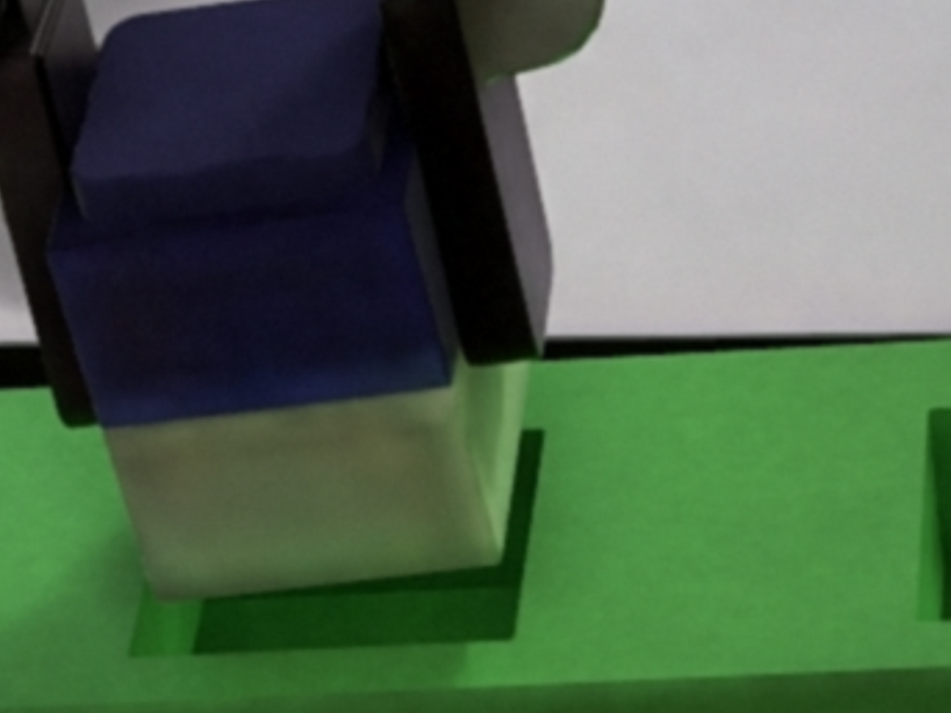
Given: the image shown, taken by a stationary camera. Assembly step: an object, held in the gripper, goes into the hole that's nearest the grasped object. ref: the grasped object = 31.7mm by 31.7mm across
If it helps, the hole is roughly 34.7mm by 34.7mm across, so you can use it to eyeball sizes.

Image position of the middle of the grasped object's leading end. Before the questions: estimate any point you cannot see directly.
(347, 477)

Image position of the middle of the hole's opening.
(340, 540)

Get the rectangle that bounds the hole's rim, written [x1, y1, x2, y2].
[126, 428, 545, 657]

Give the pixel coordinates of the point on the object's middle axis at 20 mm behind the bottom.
(295, 299)

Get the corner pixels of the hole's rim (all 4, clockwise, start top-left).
(177, 446), (545, 428), (513, 640), (126, 657)

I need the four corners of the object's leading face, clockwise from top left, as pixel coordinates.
(201, 393), (533, 352), (502, 566), (155, 606)

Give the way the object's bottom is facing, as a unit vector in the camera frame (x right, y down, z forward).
[0.24, 0.81, 0.54]

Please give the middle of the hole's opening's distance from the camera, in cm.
58.0 cm

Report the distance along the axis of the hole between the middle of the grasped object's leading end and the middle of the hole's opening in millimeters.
5.4 mm

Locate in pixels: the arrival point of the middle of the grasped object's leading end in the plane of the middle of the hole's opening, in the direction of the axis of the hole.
(355, 527)

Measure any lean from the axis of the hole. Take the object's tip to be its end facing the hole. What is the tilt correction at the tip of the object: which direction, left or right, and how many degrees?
Left, 6°

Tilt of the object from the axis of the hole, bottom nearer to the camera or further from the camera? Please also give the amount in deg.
3° further

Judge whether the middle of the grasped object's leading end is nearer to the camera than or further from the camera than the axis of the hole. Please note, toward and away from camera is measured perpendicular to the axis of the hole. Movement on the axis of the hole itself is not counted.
Further

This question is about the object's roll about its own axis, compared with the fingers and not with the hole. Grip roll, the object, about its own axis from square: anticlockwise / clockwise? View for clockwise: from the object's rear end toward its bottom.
Clockwise

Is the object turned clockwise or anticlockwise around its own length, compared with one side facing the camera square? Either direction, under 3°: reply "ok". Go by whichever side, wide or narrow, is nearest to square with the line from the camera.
Clockwise

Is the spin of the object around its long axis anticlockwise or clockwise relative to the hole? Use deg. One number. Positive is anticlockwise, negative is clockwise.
-1

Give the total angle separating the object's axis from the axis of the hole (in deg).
7
